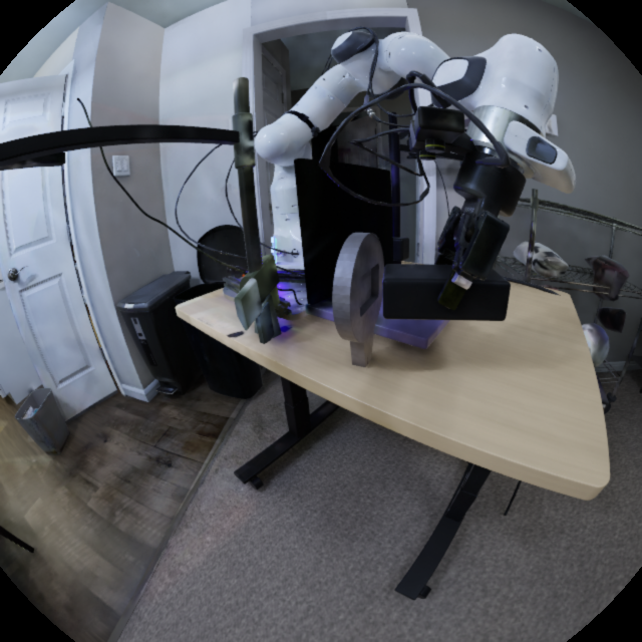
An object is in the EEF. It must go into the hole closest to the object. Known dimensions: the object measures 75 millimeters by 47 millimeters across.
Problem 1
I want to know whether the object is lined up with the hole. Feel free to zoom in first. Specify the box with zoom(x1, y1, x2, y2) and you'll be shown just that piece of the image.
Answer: zoom(290, 200, 540, 450)
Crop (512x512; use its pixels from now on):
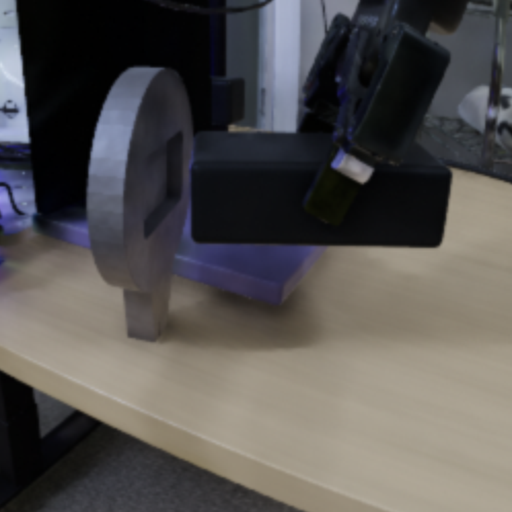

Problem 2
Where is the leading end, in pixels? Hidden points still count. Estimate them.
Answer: [192, 183]

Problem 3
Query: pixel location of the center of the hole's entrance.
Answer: [165, 181]

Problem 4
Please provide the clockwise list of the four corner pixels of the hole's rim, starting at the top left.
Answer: [143, 159], [182, 128], [181, 198], [144, 242]

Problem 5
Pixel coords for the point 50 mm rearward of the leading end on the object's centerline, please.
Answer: [277, 184]

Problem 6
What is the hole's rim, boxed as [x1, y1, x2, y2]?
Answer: [143, 128, 182, 242]

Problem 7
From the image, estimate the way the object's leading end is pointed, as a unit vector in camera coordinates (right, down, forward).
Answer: [-0.96, -0.02, 0.26]

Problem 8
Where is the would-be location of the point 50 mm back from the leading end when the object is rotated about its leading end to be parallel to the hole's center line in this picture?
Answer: [276, 193]

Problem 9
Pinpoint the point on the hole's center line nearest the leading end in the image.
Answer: [195, 184]

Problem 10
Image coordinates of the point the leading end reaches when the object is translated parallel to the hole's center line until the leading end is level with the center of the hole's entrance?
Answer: [162, 180]

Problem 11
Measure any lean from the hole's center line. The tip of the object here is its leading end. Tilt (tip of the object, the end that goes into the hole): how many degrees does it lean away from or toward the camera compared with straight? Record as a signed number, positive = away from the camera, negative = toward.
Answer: -11.5°

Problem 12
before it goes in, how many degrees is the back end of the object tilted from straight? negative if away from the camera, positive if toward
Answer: -11.5°

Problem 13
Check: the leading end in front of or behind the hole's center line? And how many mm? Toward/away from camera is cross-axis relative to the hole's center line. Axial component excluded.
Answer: Hard to tell from this view: somewhere between 20.0 mm in front and 1.0 mm in front. A closer look or another angle would help.

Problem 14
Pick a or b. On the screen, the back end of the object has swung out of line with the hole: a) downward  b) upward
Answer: b

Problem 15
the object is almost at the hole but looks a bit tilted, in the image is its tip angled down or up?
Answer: its tip is angled down.
